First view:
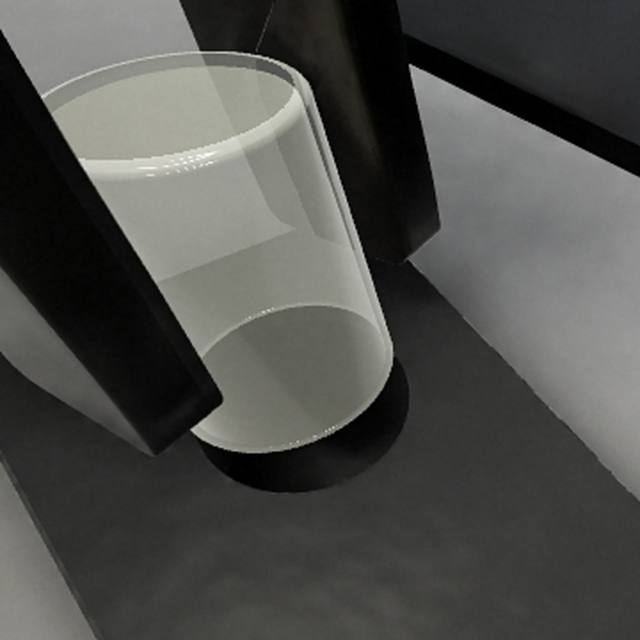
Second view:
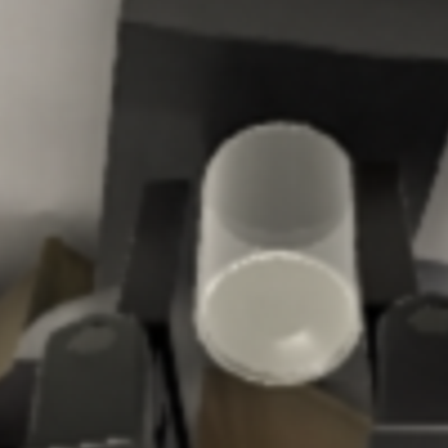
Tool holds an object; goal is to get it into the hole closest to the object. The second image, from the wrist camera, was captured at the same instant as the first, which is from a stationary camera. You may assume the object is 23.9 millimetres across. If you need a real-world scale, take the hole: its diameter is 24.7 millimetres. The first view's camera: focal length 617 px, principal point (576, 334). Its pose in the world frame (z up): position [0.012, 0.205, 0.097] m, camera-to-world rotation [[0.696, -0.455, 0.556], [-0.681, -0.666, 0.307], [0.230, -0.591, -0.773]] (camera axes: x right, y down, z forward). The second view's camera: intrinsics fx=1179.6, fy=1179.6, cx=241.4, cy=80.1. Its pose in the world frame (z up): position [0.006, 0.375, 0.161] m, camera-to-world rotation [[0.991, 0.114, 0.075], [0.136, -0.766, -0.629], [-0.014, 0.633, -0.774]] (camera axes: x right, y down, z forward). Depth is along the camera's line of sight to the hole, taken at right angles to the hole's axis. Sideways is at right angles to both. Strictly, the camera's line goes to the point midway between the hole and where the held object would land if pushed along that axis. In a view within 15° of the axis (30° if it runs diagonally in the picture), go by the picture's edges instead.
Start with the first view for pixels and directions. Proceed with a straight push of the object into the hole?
Not yet. Tilt the object's tail end 8° right and 12° toward the camera, pivoting on its leading end. Shift the object 1.1 mm right and 1.6 mm toward the camera. Then slide it straight in.
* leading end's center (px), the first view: (290, 369)
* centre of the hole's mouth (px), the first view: (306, 398)
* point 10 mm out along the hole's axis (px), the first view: (297, 353)
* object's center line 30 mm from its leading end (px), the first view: (183, 134)
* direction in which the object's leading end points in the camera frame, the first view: [-0.03, 0.70, 0.71]
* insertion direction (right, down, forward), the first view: [-0.23, 0.59, 0.77]
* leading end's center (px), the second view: (280, 190)
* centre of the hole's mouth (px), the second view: (281, 178)
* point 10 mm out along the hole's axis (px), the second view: (281, 223)
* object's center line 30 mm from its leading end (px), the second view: (278, 307)
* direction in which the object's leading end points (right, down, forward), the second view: [0.04, -0.43, 0.90]
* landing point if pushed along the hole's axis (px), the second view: (280, 169)
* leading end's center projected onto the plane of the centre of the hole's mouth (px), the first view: (295, 390)

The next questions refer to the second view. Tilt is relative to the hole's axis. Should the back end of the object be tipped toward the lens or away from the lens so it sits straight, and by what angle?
Away from the lens, 14°
